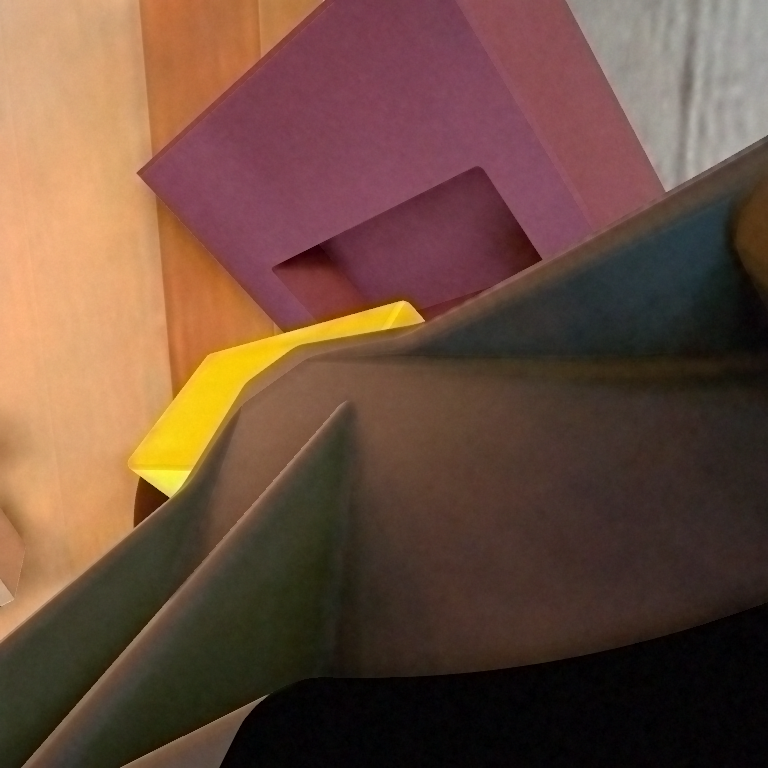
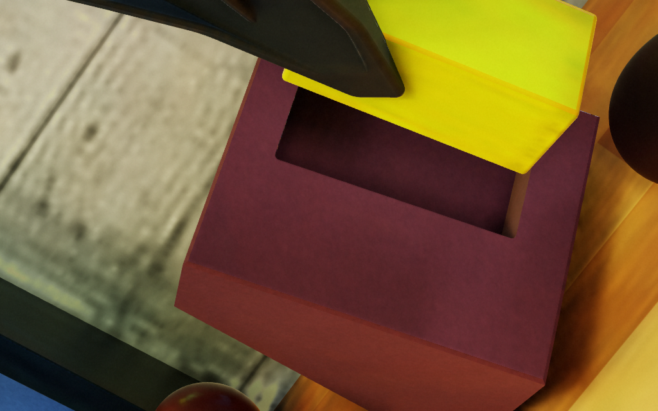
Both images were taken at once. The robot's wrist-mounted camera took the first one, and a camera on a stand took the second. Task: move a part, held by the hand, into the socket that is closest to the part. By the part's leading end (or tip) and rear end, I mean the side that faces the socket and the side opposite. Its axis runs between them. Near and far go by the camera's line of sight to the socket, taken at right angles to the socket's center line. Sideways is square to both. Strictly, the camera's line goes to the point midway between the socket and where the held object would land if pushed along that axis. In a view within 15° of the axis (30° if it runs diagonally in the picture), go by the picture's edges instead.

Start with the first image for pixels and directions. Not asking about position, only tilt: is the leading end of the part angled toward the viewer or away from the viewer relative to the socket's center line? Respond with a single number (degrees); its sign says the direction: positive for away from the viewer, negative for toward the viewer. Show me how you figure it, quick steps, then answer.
If it were straight, the part would be seen about 58° from end-on
It's seen about 64° from end-on
Its rear end leans 64 - 58 = 6° away from the viewer, so its leading end points toward the viewer
=> -6

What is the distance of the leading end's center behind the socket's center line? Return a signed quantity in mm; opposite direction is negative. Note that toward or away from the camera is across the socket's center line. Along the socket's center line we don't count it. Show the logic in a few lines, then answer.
The first image: leading end at (343, 383), socket at (404, 285)
The second image: leading end at (417, 80), socket at (410, 144)
Let g be the gap along the axis, d the offset away from the first image's camera, and s the offset to the right in the first image
s ≈ 0.4 mm
In the first image it looks 20.4 mm out along the axis: 0.75 g + 0.67 d = 20.4
In the second image it looks -5.6 mm across the axis (right is positive): 0.79 d - 0.61 s = -5.6
Solving: g = 33.3 mm, d = -6.8 mm
=> -6.8

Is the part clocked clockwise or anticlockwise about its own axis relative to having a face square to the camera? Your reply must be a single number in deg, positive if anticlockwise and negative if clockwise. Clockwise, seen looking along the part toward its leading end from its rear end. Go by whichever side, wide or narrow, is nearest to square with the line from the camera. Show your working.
Across its leading end, its midline runs from (287, 328) to (393, 432)
Square to the camera, that would run from (274, 340) to (412, 425)
So it's rolled about 27° clockwise
=> -27
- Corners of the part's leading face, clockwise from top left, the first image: (208, 351), (406, 294), (520, 425), (305, 436)
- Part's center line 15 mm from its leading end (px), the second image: (440, 45)
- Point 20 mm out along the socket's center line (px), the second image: (430, 106)
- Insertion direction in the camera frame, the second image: [-0.18, 0.40, 0.90]
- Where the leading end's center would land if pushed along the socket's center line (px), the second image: (385, 144)
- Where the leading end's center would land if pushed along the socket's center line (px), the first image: (418, 267)

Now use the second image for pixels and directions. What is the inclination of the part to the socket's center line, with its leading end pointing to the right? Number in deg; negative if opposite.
-4

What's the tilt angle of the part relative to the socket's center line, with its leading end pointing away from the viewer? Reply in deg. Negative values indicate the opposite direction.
-4

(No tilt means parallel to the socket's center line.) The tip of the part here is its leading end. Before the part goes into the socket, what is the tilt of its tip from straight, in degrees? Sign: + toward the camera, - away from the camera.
+4°
